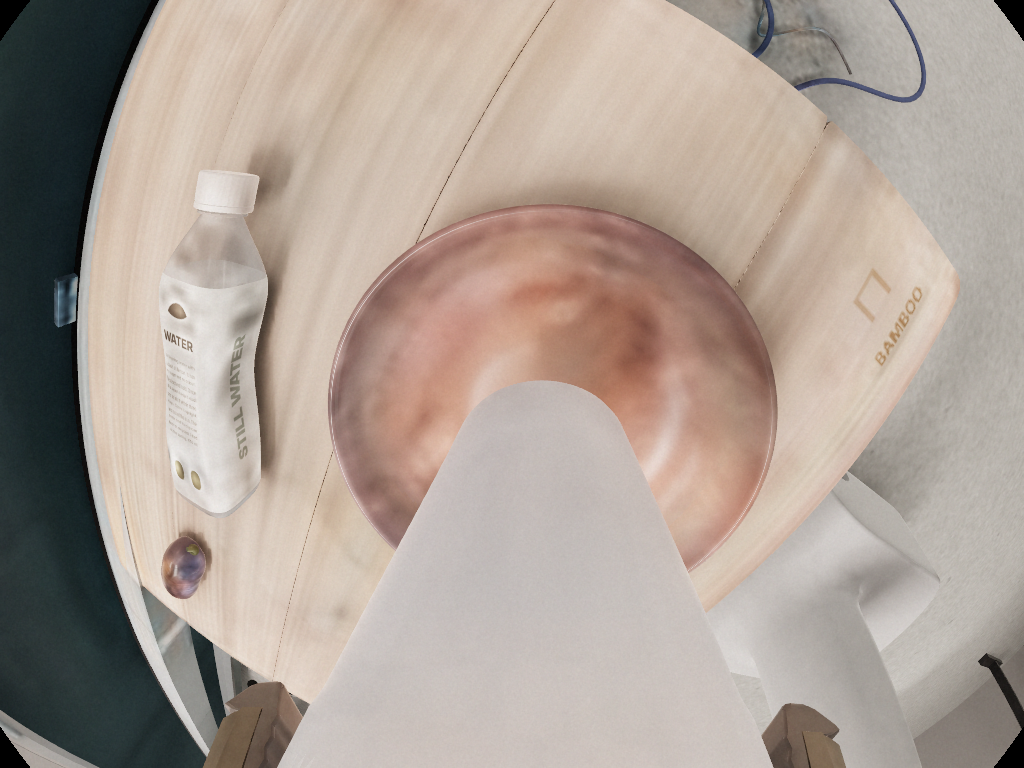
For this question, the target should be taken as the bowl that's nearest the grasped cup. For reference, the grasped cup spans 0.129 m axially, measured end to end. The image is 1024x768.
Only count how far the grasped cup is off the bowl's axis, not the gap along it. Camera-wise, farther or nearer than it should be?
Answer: Nearer

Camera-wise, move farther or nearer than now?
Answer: Farther

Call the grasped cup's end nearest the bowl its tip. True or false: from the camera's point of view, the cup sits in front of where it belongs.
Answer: True

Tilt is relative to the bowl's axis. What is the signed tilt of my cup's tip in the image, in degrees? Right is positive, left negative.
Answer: -5°

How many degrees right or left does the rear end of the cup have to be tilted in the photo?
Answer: 5° left.

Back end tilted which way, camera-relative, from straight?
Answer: Away from the camera.

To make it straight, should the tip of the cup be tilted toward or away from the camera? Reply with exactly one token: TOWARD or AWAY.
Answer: AWAY

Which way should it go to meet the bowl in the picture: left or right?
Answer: Right
